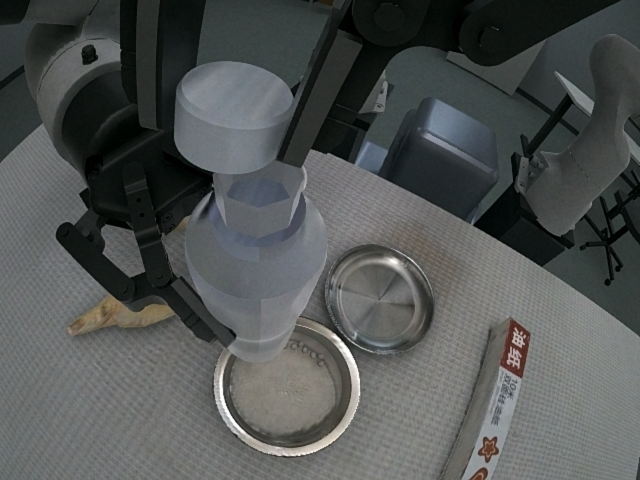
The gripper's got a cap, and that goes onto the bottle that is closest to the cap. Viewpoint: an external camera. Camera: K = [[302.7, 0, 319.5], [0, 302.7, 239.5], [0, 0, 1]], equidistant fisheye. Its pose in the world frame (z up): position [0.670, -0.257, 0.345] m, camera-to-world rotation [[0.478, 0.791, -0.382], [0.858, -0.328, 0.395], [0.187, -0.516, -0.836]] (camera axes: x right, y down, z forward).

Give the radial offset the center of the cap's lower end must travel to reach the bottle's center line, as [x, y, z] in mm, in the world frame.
[13.2, 4.7, 0.0]
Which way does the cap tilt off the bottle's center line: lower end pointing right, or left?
Left
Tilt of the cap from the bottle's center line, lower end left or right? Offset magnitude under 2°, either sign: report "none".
Left
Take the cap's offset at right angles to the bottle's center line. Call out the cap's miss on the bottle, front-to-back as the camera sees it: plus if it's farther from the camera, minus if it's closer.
+10.9 mm
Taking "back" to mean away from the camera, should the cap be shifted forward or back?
forward
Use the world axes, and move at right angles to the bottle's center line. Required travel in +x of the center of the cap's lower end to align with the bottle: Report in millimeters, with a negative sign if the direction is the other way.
13.2
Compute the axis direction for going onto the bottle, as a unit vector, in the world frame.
[0.00, 0.00, -1.00]
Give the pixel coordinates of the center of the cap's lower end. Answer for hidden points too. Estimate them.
[227, 134]
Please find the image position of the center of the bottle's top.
[258, 174]
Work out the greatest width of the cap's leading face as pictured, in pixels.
106 px
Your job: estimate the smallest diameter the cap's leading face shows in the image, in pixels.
69 px
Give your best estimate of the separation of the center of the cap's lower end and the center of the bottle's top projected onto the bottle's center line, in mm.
5.7 mm
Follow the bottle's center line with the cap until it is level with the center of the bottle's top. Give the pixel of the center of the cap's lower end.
[228, 149]
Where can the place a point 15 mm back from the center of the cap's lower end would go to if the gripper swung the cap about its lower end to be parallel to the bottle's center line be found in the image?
[227, 90]
